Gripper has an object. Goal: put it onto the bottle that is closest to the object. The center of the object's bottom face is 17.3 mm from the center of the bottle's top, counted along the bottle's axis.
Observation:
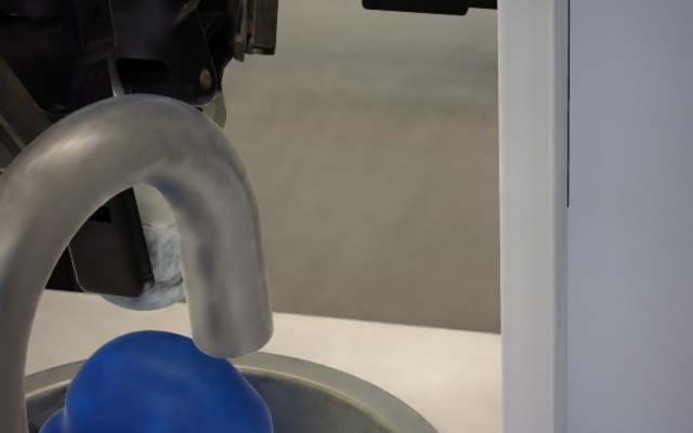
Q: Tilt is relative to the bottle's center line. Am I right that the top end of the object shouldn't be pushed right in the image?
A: Yes
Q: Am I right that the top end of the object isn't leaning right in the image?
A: No
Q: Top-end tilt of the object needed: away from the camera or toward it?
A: The top end needs tilting 8° away from the camera.
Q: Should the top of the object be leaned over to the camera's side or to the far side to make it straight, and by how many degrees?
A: To the far side, 8 degrees.
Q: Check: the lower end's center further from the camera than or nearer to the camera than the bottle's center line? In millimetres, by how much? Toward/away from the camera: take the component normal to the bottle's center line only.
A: further, 2.5 mm
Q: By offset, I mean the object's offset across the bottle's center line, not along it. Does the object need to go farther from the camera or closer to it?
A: Closer to the camera, by 2.5 mm.
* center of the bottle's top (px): (150, 342)
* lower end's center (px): (139, 280)
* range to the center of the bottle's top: 65.4 cm
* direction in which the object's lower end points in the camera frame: [-0.14, 0.80, 0.58]
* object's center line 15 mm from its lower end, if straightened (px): (134, 229)
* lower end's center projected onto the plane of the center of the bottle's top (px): (144, 338)
